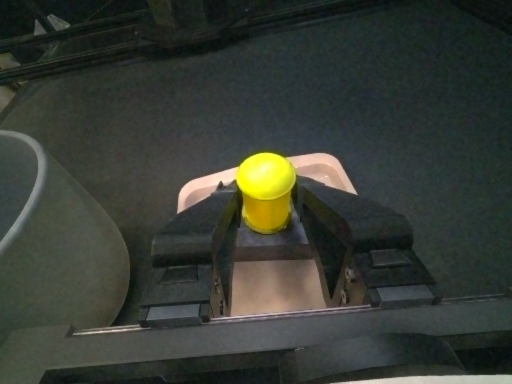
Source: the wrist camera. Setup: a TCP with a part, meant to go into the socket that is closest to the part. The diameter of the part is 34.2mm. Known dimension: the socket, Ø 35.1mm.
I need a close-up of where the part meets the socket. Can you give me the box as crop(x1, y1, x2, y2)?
crop(200, 130, 330, 260)
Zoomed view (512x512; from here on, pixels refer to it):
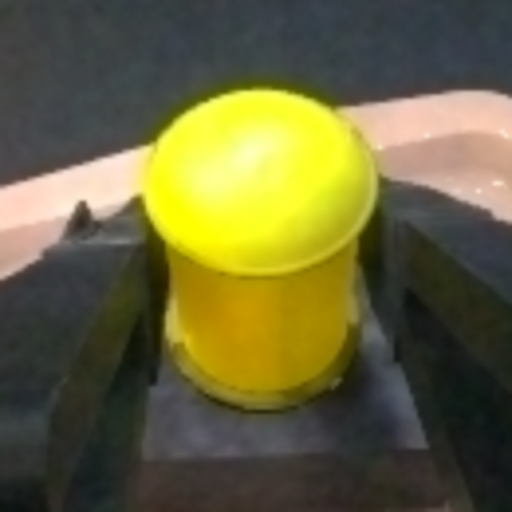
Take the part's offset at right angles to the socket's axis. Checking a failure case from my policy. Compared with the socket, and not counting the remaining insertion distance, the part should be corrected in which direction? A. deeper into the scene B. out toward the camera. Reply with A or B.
A
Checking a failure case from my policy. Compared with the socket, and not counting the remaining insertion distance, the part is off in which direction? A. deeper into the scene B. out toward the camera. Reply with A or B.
B
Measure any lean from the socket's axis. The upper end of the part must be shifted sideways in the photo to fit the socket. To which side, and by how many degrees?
Left, 4.3°
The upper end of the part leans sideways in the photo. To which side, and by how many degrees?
Right, 4.3°
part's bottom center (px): [263, 321]
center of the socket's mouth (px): [265, 324]
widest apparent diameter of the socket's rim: 193 px
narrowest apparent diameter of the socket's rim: 165 px
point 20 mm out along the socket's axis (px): [254, 262]
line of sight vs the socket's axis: 31.2 degrees
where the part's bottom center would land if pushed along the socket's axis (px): [265, 334]
